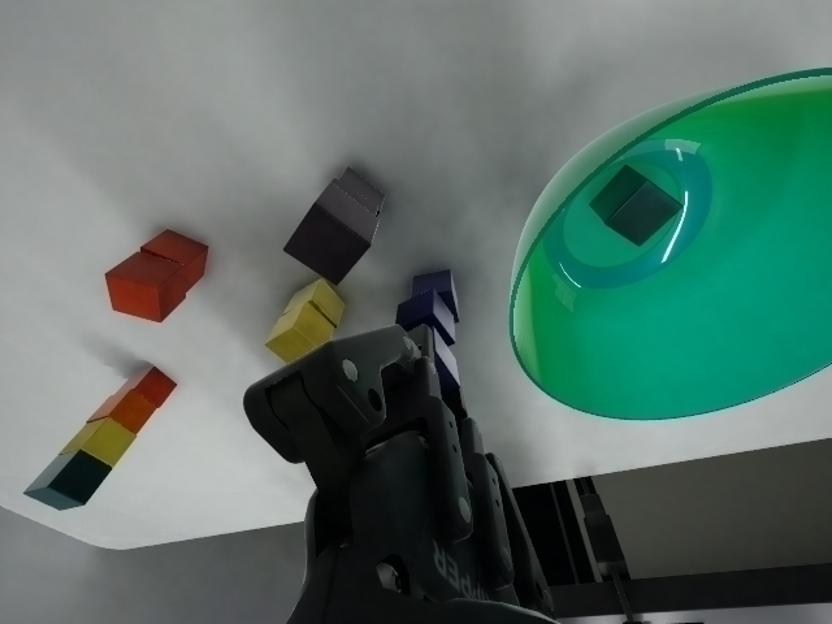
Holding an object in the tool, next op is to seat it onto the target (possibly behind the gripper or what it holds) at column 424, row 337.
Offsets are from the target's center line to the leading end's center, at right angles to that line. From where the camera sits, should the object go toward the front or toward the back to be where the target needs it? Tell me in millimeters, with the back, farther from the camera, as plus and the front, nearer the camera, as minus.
-4.7 mm
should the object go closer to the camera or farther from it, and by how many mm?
closer to the camera, 4.7 mm
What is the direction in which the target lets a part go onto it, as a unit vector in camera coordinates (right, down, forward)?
[0.04, -0.60, 0.80]
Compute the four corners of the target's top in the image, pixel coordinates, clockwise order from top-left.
(392, 331), (432, 312), (456, 344), (417, 360)
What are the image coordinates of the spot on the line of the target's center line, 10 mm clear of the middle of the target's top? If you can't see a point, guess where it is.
(424, 350)
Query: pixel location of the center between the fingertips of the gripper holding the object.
(426, 355)
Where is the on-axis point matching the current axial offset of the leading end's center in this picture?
(424, 346)
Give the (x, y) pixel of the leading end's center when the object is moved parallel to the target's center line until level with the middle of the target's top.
(425, 344)
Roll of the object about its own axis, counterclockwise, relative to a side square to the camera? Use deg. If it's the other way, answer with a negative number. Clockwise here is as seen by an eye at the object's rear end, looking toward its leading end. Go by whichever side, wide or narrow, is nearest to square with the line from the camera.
29
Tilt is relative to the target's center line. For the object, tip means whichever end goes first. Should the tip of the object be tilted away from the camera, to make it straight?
No
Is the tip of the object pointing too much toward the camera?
No
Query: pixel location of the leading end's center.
(424, 352)
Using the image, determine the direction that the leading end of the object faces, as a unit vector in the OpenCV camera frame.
[0.00, -0.44, 0.90]
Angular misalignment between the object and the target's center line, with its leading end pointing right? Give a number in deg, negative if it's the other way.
-2
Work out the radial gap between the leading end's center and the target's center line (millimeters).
4.7 mm
